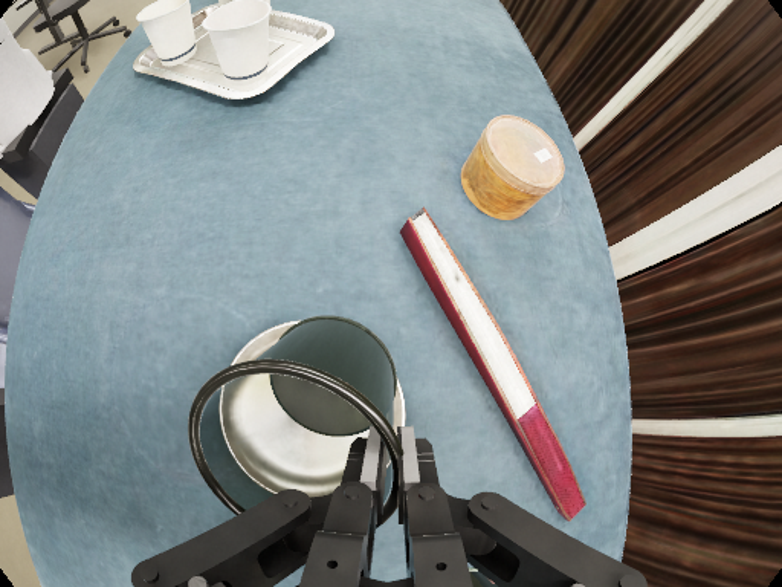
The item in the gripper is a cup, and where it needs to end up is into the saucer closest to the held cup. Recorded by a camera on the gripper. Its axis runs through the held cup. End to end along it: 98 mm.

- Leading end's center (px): [331, 378]
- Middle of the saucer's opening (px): [310, 414]
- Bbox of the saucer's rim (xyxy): [222, 323, 401, 500]
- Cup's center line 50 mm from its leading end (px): [311, 415]
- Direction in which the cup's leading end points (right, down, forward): [0.04, -0.13, 0.99]
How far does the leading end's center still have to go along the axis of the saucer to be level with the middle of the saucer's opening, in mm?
Hard to tell from nearly end-on: about 18 to 44 mm. A look from the side would help.
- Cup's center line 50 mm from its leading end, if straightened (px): [331, 378]
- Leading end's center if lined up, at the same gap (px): [307, 419]
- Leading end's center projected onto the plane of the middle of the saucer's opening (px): [331, 378]
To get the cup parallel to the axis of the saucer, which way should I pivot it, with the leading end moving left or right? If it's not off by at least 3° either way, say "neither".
Left
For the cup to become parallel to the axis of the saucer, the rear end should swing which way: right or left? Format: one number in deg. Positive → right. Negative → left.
+11
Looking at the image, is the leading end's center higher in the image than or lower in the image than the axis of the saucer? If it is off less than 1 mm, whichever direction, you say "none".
Higher
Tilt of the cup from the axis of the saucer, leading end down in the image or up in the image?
Up
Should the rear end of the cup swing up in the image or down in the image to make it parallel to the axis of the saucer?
Up
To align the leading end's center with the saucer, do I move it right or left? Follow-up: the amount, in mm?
Left, 15.4 mm
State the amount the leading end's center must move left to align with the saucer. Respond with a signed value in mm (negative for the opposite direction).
+15.4
